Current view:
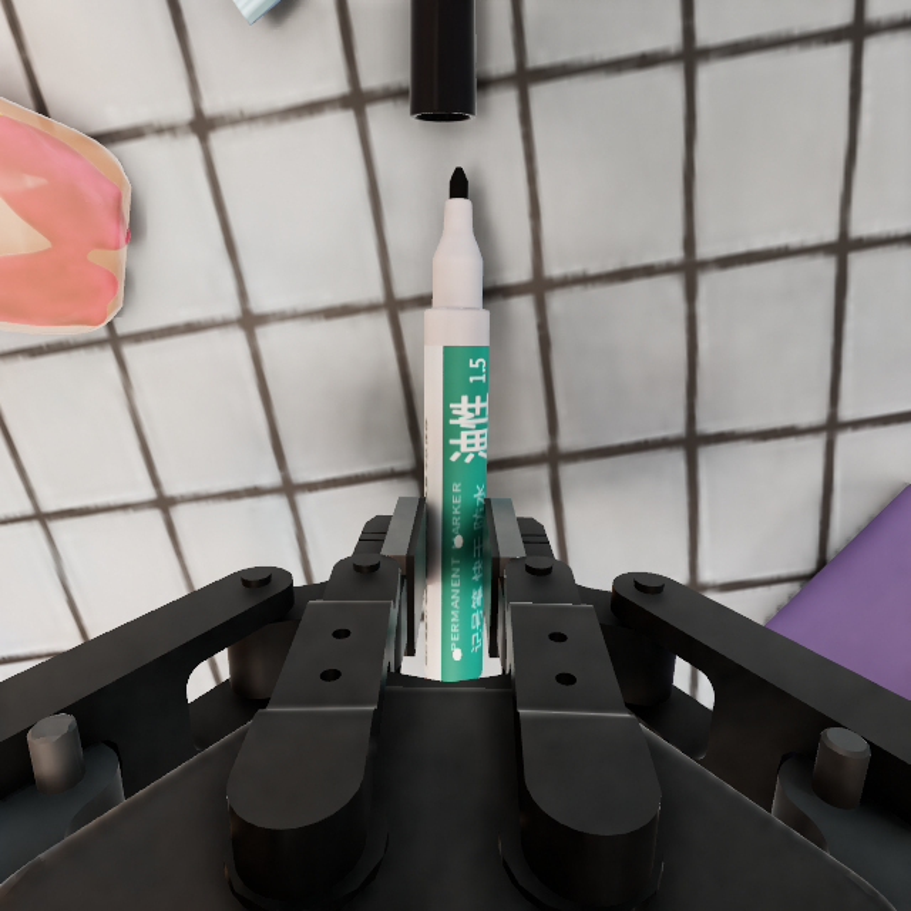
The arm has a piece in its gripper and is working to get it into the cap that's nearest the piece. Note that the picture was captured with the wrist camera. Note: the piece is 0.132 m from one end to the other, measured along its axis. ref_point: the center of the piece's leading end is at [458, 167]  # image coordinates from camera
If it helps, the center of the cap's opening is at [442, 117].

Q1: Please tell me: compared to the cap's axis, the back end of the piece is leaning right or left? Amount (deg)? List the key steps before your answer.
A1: Leading end at [458, 167]
50 mm back along its center line: [456, 390]
If it were straight, that would be at [458, 384]
The difference has a component of 1.9 px left
At about 4.08 px/mm, that's 1.9 / 4.08 = 0.5 mm
Its back end leans asin(0.5 / 50) = 1° that way, so its leading end points right
So: 1 deg left
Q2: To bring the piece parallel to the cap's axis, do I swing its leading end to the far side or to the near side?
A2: near side
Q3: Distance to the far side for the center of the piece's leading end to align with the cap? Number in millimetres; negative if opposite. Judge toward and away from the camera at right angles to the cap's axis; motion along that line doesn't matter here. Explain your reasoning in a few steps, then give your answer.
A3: Leading end at [458, 167], cap at [442, 117]
Gap along the axis ≈ 10.7 mm
Pushed straight in, it lands at [459, 114]
Its miss has a component of 3.2 px to the near side
Scale that way ≈ 0.73 px/mm
Offset = 3.2 / 0.73 = 4.4 mm
So: +4.4
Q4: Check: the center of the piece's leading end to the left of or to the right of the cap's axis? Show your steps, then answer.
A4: Leading end at [458, 167], cap at [442, 117]
Gap along the axis ≈ 10.7 mm
Pushed straight in, it lands at [459, 114]
Its miss has a component of 16.1 px right
Scale that way ≈ 4.49 px/mm
Offset = 16.1 / 4.49 = 3.6 mm
So: right
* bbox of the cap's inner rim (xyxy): [416, 113, 469, 121]
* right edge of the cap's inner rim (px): [469, 117]
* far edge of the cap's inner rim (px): [443, 121]
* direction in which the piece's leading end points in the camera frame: [0.01, -0.99, -0.17]
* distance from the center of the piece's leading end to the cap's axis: 5.7 mm
